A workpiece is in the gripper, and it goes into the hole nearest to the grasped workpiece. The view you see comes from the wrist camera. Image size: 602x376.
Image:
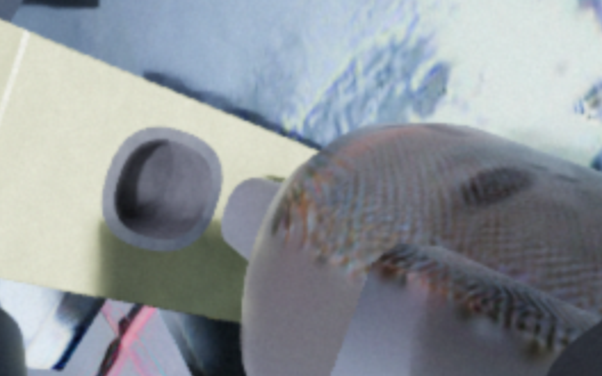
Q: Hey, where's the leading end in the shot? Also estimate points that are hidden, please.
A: [256, 215]
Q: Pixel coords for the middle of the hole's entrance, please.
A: [164, 190]
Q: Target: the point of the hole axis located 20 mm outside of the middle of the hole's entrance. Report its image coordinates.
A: [219, 218]
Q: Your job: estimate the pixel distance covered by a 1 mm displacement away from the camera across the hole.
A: 4.4
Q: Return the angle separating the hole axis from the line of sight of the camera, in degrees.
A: 34
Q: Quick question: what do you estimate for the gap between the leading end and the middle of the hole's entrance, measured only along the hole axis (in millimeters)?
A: 16.0
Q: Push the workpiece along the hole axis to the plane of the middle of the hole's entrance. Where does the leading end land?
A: [212, 194]
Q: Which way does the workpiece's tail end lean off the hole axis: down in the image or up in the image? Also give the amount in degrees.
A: 1 degree down
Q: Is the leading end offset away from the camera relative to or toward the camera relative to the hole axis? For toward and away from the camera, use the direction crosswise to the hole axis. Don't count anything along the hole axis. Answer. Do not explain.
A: away
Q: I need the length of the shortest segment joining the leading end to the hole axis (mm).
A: 11.3
